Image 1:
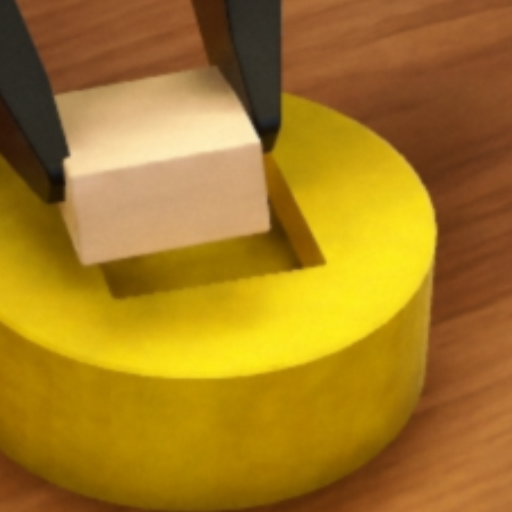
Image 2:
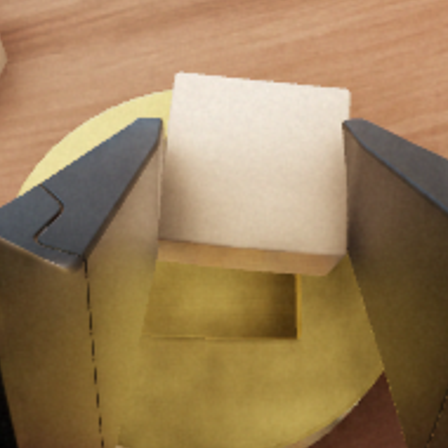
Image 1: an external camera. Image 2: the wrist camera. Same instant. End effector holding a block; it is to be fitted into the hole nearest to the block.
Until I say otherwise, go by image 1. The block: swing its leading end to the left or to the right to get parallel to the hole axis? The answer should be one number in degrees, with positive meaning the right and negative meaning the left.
-6.7

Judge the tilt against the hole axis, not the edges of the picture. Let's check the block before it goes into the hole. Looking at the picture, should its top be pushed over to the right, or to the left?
Right

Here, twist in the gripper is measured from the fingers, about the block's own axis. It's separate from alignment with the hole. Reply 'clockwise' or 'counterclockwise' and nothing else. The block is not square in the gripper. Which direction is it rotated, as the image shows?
clockwise

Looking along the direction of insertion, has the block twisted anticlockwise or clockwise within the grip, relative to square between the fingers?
clockwise

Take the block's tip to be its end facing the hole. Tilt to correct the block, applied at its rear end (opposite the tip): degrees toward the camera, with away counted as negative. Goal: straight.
9.3°

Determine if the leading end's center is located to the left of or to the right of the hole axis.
Left

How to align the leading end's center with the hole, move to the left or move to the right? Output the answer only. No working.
Right

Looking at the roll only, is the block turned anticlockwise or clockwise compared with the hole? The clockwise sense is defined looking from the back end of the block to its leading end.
Clockwise

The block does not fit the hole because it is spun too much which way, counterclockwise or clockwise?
clockwise

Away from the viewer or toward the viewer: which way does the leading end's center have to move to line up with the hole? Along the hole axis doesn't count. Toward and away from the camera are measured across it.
Away

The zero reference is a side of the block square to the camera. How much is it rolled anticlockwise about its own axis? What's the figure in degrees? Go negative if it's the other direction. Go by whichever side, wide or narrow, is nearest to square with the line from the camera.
7.9
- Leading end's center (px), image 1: [158, 208]
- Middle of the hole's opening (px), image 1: [191, 218]
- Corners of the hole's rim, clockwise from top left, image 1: [59, 172], [265, 140], [328, 264], [113, 300]
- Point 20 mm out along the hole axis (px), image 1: [193, 113]
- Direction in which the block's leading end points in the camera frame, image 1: [0.10, 0.86, 0.50]
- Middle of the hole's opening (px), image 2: [204, 250]
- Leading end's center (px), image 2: [248, 191]
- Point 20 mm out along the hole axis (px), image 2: [200, 198]
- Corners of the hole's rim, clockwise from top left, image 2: [121, 169], [297, 172], [301, 339], [99, 332]
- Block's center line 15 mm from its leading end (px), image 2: [256, 161]
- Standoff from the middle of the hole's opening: 8.9 mm
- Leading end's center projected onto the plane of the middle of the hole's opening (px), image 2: [247, 214]
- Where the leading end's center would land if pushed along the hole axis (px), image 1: [157, 254]

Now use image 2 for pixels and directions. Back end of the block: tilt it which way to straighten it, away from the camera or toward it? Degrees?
Away from the camera, 10.9°

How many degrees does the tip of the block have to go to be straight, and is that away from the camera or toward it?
10.9°, toward the camera
